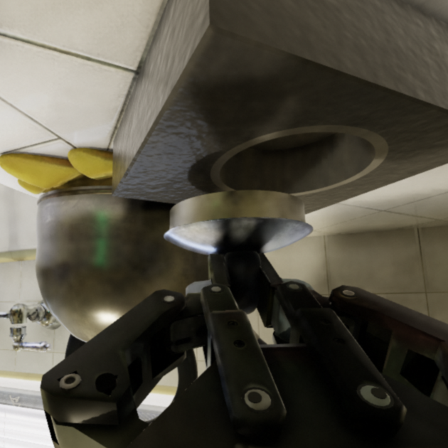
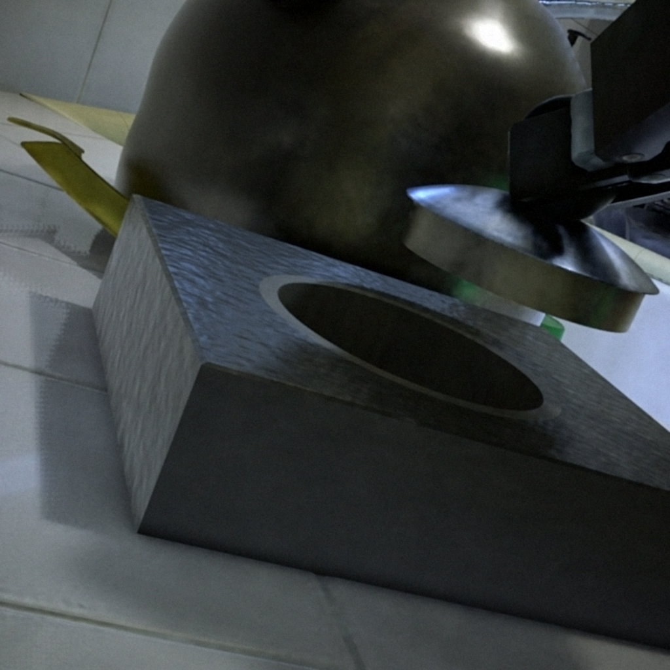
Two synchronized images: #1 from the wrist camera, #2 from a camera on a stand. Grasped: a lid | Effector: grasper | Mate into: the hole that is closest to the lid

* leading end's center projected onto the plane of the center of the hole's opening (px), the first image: x=233, y=172
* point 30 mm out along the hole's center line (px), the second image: x=455, y=238
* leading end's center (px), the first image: x=234, y=212
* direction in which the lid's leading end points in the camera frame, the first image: [-0.01, -0.99, 0.13]
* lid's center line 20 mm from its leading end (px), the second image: x=542, y=215
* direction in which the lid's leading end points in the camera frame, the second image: [-0.35, 0.91, 0.23]
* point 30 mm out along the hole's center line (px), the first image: x=295, y=225
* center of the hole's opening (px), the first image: x=291, y=170
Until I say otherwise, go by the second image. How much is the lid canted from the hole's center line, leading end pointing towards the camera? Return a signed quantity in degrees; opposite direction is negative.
0
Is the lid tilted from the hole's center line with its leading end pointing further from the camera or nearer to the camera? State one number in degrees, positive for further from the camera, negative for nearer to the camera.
0
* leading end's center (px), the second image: x=513, y=281
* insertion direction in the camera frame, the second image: [-0.37, 0.90, 0.24]
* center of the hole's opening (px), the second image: x=411, y=342
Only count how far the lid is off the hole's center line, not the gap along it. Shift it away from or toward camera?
Toward
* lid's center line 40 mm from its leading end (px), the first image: x=237, y=288
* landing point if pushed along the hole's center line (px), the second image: x=482, y=352
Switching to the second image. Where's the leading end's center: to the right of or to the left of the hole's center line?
right
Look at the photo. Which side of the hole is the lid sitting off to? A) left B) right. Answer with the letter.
B
